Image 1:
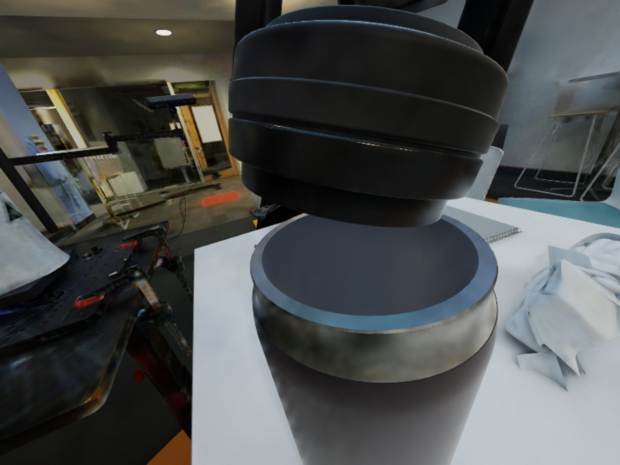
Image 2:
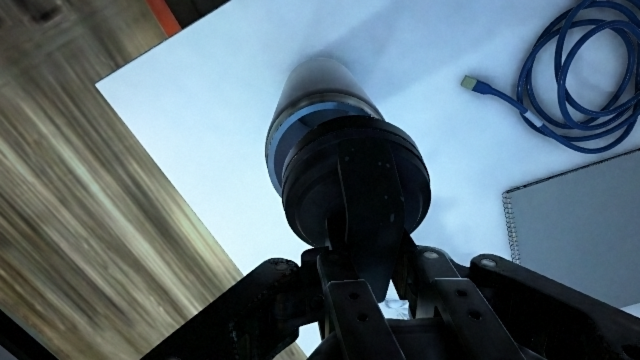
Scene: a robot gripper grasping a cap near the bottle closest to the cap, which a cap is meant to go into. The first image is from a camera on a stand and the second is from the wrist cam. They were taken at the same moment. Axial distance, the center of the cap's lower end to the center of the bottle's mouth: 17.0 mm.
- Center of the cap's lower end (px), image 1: (339, 187)
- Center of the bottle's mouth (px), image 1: (357, 239)
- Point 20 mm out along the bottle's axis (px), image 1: (355, 184)
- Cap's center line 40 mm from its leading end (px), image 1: (367, 53)
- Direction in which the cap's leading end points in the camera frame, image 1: [-0.15, 0.89, 0.43]
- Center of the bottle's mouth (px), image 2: (330, 164)
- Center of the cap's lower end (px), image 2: (350, 168)
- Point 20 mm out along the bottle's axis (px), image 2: (332, 178)
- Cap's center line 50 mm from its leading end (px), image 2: (362, 235)
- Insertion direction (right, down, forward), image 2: [-0.03, -0.42, 0.91]
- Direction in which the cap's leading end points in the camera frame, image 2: [-0.05, -0.65, 0.76]
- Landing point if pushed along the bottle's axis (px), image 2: (347, 157)
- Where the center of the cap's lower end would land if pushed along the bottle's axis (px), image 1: (342, 228)

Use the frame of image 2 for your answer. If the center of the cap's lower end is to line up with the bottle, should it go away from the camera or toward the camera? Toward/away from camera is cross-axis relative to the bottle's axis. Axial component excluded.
Away

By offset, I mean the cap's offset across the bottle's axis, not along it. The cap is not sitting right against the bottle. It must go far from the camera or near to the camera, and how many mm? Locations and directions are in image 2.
Far from the camera, by 2.3 mm.

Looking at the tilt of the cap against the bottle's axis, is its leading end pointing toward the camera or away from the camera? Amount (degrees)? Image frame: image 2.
Toward, 16 deg

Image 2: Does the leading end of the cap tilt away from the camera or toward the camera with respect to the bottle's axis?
Toward

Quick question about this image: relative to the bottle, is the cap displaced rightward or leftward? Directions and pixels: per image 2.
It's displaced rightward.

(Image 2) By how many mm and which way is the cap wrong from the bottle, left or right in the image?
11.2 mm right

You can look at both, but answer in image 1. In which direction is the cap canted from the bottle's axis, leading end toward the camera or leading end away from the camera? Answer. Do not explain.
Toward

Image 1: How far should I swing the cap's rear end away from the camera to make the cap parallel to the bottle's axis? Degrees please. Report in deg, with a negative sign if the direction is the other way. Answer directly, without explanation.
-3
